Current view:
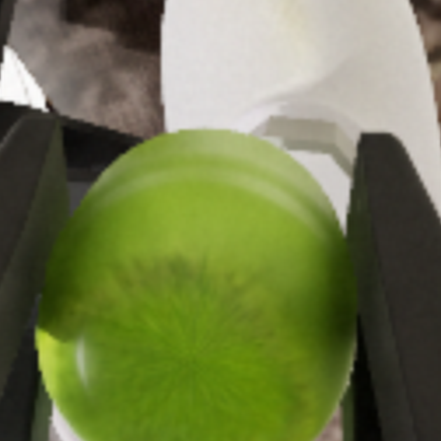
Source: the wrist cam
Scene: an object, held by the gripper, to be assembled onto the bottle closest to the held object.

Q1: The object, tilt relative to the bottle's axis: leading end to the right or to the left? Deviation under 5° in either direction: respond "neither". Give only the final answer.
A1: neither
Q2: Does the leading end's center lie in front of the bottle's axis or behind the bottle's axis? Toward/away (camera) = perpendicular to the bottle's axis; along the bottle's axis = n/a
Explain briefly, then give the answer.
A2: Leading end at [207, 264], bottle at [291, 221]
Gap along the axis ≈ 30.4 mm
Pushed straight on, it lands at [236, 185]
Its miss has a component of 20.1 px toward the viewer
Scale that way ≈ 8.26 px/mm
Offset = 20.1 / 8.26 = 2.4 mm
Answer: in front
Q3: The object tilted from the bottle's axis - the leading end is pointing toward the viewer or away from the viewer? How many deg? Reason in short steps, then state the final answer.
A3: If it were straight, the object would be seen about 19° from end-on
It's seen about 15° from end-on
Its back end leans 19 - 15 = 4° toward the viewer, so its leading end points away from the viewer
Answer: away, 4°
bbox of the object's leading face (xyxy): [69, 126, 346, 397]
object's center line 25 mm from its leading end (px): [194, 345]
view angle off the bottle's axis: 16°
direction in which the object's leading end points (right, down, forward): [0.04, -0.18, 0.98]
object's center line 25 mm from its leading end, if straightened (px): [170, 363]
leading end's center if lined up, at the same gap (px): [275, 308]
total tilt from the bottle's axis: 5°
